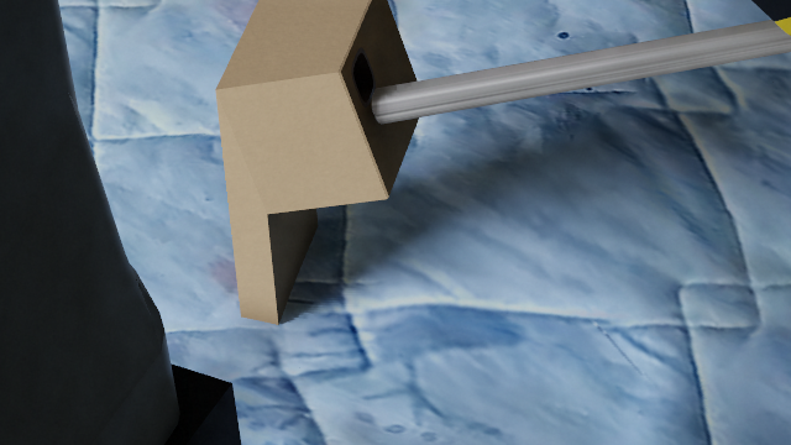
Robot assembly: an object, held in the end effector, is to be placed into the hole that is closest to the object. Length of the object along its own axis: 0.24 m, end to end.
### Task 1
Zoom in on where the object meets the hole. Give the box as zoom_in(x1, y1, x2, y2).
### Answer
zoom_in(310, 10, 490, 190)
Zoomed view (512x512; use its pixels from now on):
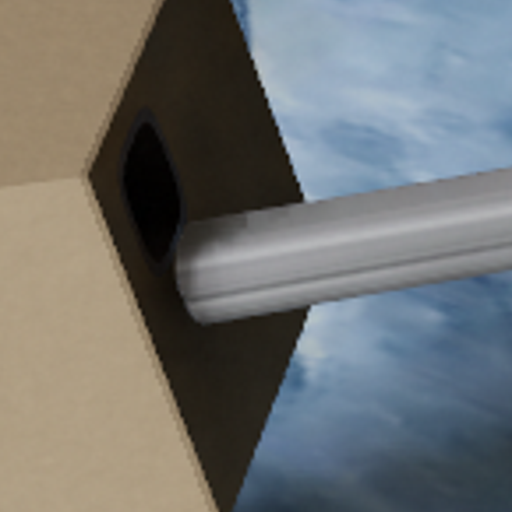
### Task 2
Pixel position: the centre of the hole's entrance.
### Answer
[152, 192]
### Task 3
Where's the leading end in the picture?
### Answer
[188, 274]
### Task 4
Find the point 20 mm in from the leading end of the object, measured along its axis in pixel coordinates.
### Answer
[423, 234]
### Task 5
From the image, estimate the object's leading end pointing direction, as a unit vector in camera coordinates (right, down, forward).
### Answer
[-0.93, 0.15, 0.33]
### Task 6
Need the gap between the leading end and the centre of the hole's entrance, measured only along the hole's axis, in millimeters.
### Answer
1.5 mm
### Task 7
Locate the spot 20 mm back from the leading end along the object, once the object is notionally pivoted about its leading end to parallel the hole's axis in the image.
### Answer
[421, 242]
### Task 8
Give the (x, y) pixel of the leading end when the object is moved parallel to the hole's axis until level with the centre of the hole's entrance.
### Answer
[171, 277]
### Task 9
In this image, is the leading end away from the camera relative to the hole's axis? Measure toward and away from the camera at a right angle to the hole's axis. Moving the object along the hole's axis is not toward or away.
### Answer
yes
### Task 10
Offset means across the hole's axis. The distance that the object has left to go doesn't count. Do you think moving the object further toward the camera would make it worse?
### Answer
No
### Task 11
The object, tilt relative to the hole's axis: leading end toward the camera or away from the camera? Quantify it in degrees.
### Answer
toward, 2°
